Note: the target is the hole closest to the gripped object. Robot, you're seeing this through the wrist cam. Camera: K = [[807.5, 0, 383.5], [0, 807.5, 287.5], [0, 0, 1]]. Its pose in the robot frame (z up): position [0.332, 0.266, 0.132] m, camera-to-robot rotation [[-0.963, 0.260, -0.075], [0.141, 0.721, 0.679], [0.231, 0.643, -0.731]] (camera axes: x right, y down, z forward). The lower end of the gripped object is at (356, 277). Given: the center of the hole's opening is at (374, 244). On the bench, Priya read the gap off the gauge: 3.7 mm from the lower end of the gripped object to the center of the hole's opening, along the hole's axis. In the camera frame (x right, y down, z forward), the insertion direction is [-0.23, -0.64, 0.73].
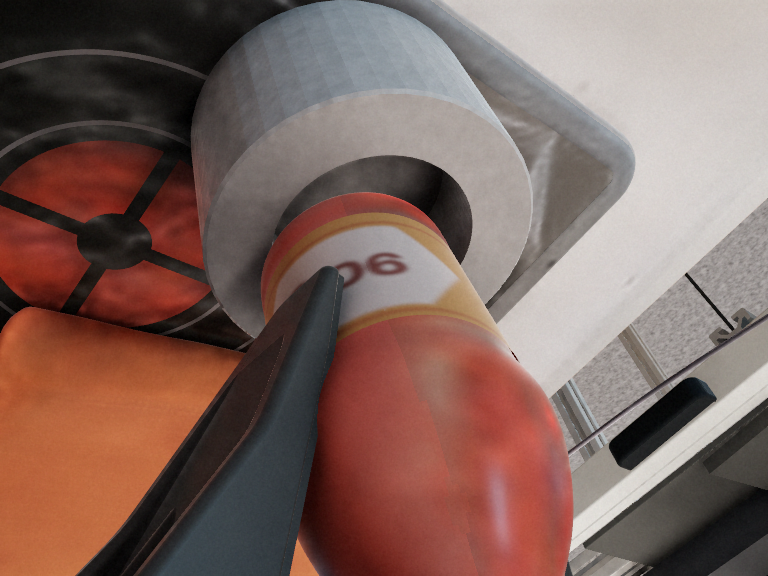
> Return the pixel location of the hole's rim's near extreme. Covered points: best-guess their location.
(347, 162)
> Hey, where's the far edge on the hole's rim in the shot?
(397, 314)
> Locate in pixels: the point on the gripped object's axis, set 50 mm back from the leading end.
(421, 460)
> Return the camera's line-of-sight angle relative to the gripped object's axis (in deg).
29°
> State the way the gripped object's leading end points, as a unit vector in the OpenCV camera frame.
[-0.19, -0.47, 0.86]
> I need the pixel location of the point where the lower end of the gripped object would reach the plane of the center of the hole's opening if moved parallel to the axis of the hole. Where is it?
(352, 264)
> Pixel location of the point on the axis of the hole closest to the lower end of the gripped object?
(379, 257)
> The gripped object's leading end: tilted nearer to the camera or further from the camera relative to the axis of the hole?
further
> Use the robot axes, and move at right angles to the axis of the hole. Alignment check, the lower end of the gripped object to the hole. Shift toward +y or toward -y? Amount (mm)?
-y, 3 mm
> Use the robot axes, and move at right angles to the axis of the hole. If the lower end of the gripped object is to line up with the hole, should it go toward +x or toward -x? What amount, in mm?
-x, 5 mm
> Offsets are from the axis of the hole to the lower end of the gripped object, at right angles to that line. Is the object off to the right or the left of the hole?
It's off to the left.
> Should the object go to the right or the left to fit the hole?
It should go to the right.
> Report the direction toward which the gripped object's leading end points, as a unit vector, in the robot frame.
[0.00, 0.22, -0.98]
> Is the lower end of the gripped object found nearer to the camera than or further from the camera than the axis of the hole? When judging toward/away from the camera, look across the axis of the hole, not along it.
further
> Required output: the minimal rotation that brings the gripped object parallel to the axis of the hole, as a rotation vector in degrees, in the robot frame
[-13, 0, 0]
